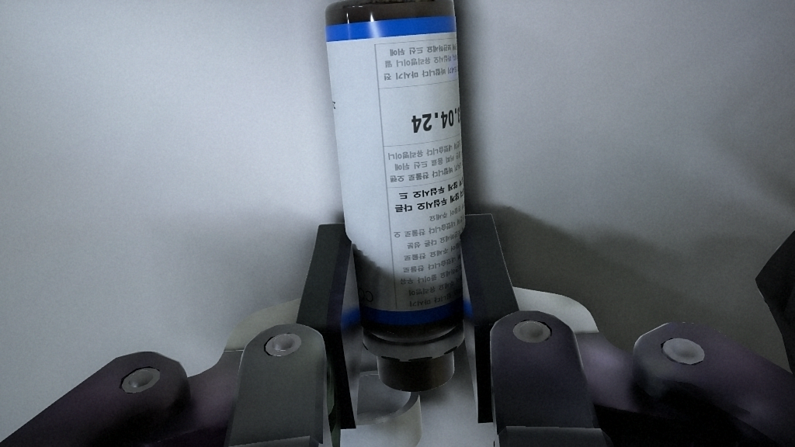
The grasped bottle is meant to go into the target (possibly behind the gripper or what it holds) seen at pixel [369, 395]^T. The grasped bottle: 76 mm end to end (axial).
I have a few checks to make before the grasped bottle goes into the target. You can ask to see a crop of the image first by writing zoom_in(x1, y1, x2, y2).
zoom_in(200, 57, 590, 447)
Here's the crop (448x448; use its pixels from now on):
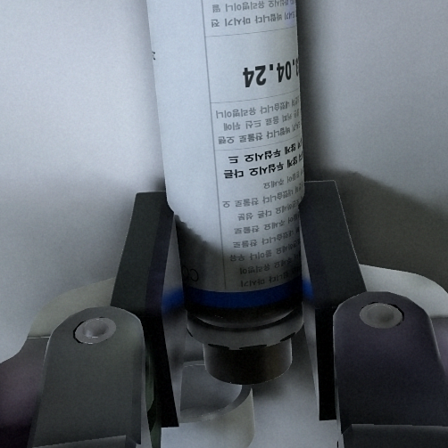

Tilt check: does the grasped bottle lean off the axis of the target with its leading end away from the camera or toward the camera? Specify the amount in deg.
0.3° away

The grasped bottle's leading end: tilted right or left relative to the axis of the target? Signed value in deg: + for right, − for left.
-1.5

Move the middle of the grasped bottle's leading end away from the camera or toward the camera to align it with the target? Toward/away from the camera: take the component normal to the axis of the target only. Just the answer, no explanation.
toward

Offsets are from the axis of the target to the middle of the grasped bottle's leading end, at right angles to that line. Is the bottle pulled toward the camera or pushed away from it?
pushed
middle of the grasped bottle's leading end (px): (248, 362)
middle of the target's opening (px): (194, 389)
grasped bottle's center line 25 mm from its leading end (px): (238, 237)
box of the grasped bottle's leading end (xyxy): [204, 341, 292, 385]
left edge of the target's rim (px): (146, 395)
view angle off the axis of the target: 59.2°
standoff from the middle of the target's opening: 3.5 mm
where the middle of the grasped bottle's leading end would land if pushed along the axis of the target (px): (250, 378)
